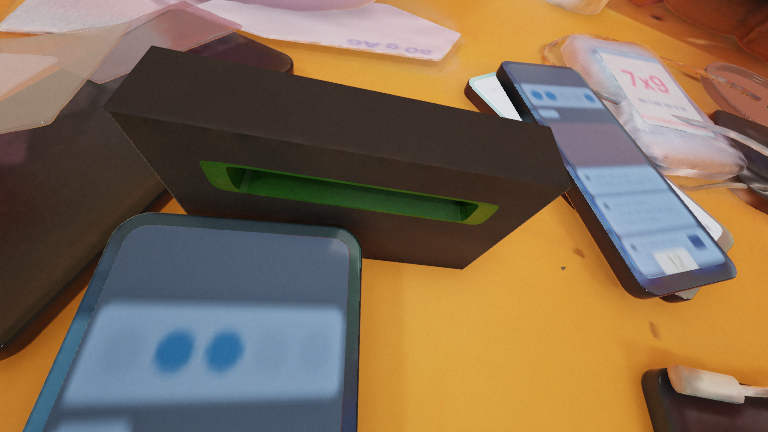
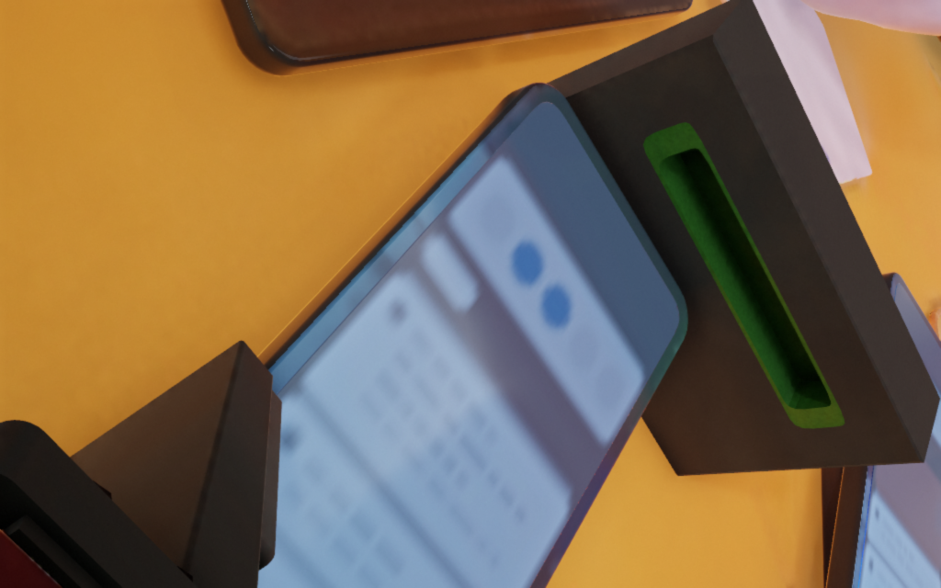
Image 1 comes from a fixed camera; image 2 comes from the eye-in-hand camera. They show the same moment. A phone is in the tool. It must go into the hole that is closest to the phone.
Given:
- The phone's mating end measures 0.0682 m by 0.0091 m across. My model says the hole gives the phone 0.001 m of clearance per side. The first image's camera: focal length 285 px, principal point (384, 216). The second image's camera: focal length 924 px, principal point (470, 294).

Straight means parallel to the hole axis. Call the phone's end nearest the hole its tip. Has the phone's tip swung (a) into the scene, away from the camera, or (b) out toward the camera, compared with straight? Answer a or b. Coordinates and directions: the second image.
b
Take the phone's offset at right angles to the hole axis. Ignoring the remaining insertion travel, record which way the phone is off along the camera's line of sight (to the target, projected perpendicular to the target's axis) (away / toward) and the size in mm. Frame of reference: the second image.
Toward, 4.6 mm
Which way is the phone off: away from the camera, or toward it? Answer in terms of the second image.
toward
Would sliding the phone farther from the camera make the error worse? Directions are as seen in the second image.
No
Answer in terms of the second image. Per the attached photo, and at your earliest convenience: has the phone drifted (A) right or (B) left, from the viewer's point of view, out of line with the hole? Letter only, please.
B
